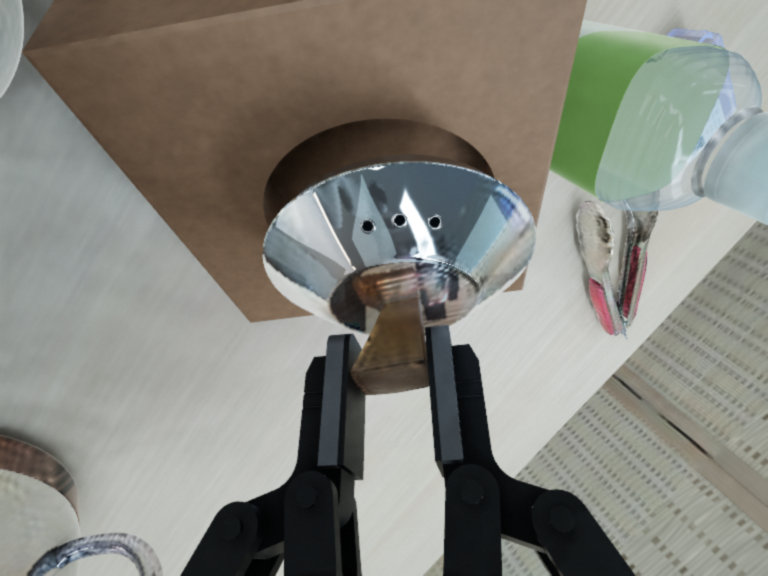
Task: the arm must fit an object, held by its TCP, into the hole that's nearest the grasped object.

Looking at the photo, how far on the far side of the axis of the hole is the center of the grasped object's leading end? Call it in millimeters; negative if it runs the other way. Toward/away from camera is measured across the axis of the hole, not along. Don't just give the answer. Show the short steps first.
Leading end at (397, 244), hole at (381, 215)
Gap along the axis ≈ 23.4 mm
Pushed straight in, it lands at (392, 188)
Its miss has a component of 25.3 px towards the camera
Scale that way ≈ 1.99 px/mm
Offset = 25.3 / 1.99 = 12.7 mm
=> -12.7
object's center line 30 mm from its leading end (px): (406, 332)
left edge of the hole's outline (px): (267, 224)
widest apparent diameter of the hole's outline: 233 px
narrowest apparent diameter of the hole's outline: 158 px
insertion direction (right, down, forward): [-0.06, -0.85, 0.53]
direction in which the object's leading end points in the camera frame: [-0.06, -0.84, 0.53]
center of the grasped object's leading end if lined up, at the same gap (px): (385, 269)
